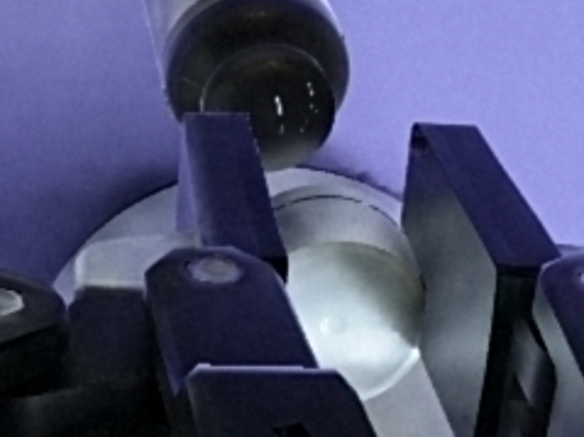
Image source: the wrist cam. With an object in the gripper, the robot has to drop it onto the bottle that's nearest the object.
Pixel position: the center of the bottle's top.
[271, 118]
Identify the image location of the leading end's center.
[315, 267]
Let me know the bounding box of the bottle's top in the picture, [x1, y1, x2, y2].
[206, 62, 336, 173]
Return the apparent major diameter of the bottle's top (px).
132
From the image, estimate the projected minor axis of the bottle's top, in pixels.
108
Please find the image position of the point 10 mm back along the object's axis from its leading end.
[329, 311]
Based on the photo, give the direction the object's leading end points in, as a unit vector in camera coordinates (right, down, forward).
[-0.01, -0.43, 0.90]
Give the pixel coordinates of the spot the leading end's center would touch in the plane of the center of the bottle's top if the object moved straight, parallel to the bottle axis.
[283, 168]
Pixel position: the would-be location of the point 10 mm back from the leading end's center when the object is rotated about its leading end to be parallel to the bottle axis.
[333, 322]
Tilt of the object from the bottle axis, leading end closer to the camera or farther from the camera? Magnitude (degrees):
10° farther
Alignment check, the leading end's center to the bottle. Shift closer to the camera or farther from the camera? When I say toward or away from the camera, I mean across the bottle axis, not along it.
Closer
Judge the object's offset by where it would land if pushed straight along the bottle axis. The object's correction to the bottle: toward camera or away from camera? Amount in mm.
Toward camera, 7.8 mm.
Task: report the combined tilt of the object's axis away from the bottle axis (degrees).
10
